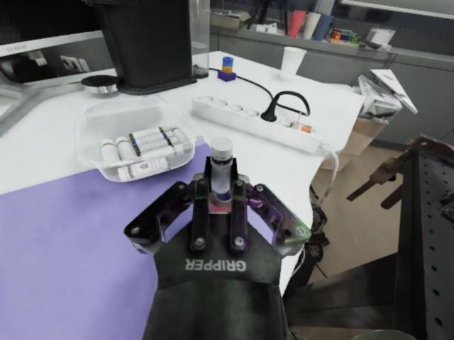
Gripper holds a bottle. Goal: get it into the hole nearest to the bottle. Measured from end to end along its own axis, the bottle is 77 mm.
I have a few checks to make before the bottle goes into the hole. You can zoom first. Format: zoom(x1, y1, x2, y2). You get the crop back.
zoom(170, 110, 280, 220)
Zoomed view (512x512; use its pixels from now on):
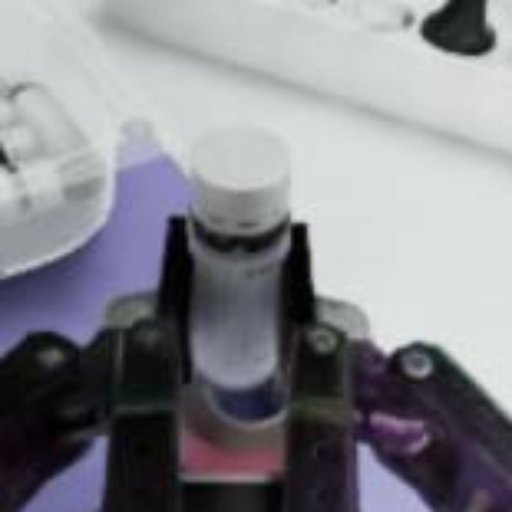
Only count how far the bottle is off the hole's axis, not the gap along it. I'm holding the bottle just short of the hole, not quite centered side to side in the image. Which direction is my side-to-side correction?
Rightward.
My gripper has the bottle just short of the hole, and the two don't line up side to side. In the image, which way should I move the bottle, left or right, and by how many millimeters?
Right, 5.9 mm
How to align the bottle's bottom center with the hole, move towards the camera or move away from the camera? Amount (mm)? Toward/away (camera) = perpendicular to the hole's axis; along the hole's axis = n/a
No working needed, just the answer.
away, 11.6 mm
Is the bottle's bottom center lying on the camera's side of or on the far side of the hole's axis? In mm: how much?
camera's side, 11.6 mm
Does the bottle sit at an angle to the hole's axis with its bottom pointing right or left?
right
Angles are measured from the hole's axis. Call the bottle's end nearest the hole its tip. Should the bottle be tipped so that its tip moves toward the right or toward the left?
Its tip should move toward the left.
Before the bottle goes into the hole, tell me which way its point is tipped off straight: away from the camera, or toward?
Away
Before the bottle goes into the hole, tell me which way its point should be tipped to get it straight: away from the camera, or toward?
Toward
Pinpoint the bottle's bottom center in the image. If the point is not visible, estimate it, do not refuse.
(235, 361)
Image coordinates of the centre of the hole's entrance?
(251, 386)
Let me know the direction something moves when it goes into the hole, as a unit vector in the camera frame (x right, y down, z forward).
[-0.10, 0.68, 0.73]
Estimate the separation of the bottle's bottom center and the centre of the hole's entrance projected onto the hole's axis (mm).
27.0 mm
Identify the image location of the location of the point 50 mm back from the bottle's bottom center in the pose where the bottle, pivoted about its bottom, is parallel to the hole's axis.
(251, 235)
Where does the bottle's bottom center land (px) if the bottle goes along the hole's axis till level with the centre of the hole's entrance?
(228, 413)
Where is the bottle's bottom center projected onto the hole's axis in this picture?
(260, 333)
